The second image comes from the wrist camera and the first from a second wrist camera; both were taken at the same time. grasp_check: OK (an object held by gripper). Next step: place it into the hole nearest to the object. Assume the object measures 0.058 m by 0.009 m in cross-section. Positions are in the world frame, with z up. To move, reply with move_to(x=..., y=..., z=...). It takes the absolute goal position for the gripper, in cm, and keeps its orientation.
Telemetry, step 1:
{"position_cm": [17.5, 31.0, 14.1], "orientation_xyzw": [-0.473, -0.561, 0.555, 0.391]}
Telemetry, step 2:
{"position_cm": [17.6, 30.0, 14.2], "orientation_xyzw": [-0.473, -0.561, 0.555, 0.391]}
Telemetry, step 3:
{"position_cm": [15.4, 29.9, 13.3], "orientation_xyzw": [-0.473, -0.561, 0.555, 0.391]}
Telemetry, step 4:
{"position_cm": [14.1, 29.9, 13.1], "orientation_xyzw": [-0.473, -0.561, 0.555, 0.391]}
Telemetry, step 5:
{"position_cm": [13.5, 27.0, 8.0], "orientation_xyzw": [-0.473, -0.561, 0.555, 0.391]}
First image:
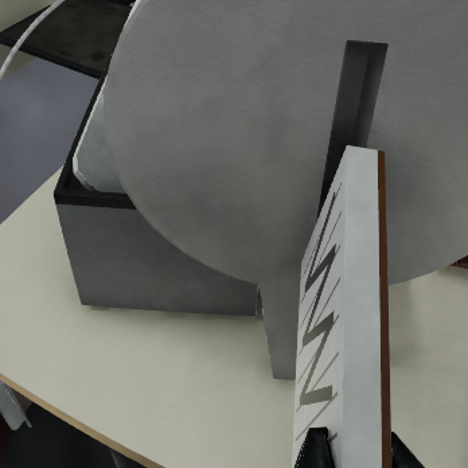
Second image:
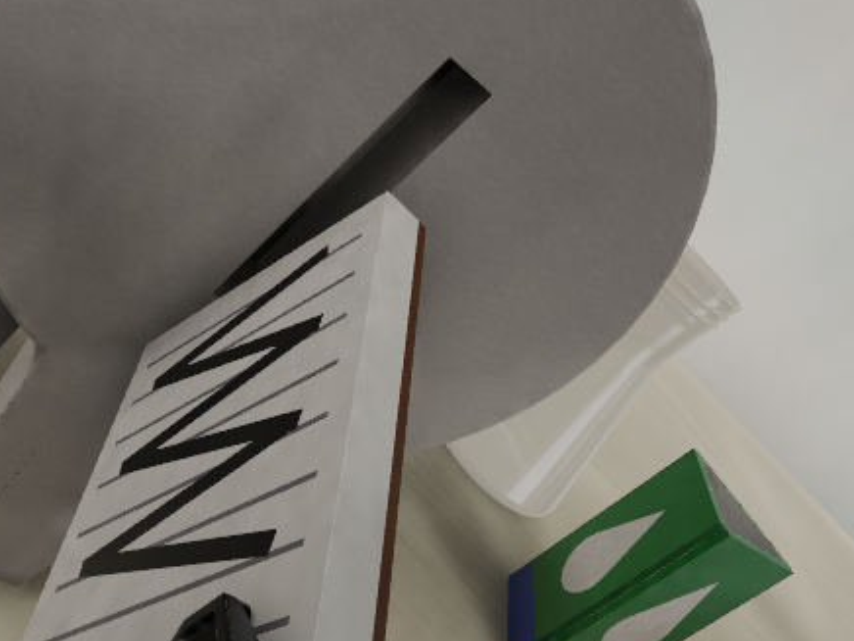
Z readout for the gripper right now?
8.0 cm
